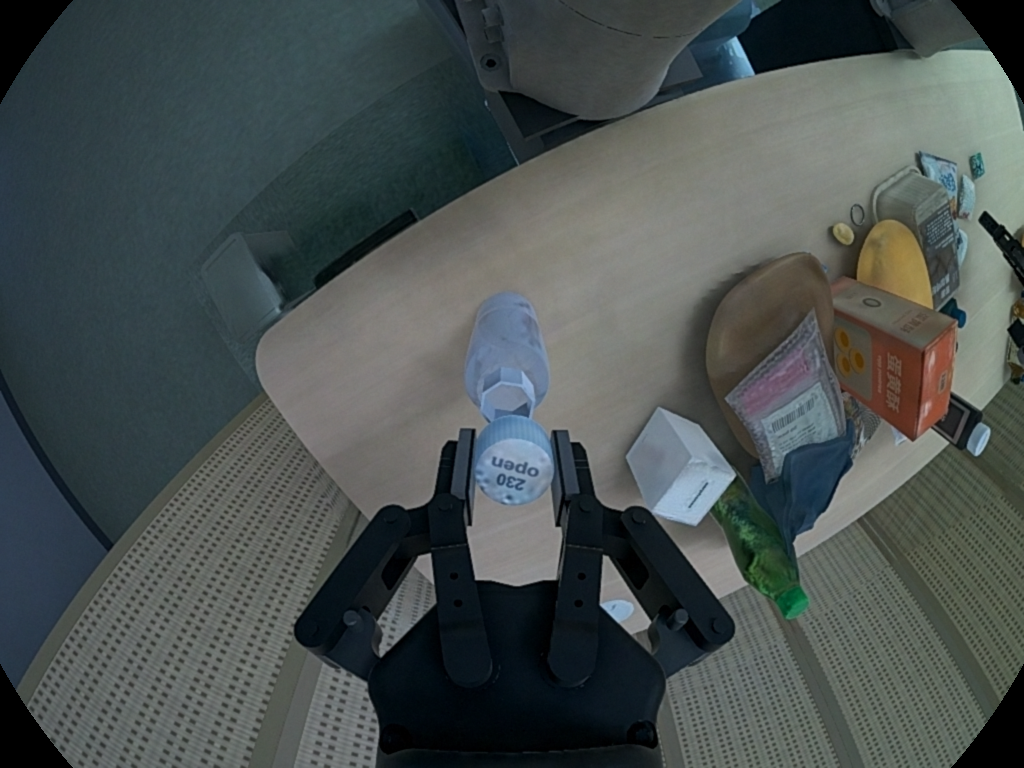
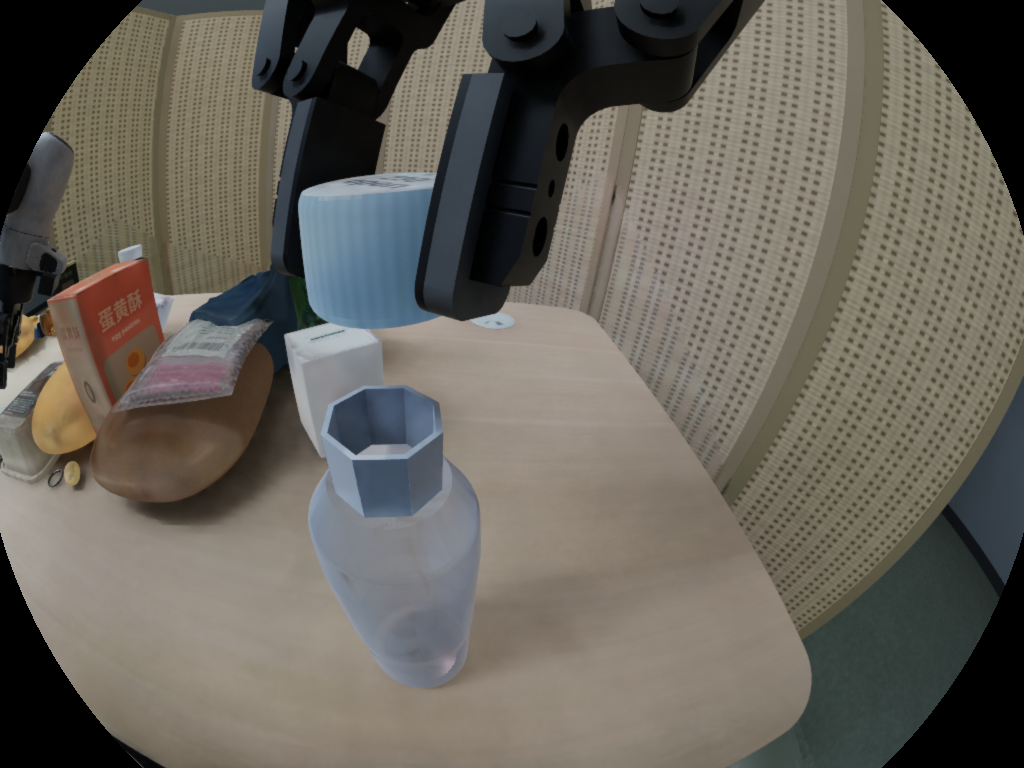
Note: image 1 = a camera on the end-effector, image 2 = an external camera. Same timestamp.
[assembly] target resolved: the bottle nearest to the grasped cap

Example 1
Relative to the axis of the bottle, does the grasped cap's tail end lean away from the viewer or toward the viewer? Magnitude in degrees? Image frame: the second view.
5.2° toward

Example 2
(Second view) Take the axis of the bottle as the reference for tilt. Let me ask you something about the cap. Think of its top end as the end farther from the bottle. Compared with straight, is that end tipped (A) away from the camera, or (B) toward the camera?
B

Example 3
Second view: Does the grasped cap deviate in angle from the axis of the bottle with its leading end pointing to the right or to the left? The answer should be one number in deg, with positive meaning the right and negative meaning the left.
4.7

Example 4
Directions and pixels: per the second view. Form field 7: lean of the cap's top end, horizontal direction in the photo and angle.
Left, 4.7°

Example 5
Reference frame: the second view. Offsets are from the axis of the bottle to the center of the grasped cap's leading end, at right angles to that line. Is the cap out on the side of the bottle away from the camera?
Yes

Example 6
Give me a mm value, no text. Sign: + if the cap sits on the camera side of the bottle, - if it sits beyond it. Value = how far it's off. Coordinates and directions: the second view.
-7.5

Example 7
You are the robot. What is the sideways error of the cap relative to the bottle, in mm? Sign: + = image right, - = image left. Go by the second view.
+3.0 mm

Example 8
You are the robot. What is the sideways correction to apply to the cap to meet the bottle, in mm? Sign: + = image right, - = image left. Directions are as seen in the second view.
-3.0 mm
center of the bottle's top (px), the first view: (507, 406)
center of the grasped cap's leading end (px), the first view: (513, 449)
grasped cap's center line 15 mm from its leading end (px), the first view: (513, 465)
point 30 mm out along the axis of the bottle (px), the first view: (507, 438)
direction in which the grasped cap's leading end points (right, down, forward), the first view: [-0.02, -0.30, 0.95]
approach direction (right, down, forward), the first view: [-0.01, -0.41, 0.91]
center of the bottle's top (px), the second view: (382, 417)
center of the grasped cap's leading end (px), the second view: (391, 289)
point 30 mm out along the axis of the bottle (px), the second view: (375, 285)
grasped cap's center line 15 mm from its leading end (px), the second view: (386, 218)
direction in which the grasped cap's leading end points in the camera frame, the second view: [-0.08, 0.78, 0.61]
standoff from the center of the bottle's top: 26.8 mm
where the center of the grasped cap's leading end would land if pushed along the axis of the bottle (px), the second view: (393, 398)
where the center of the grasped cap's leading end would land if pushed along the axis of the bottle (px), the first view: (512, 419)
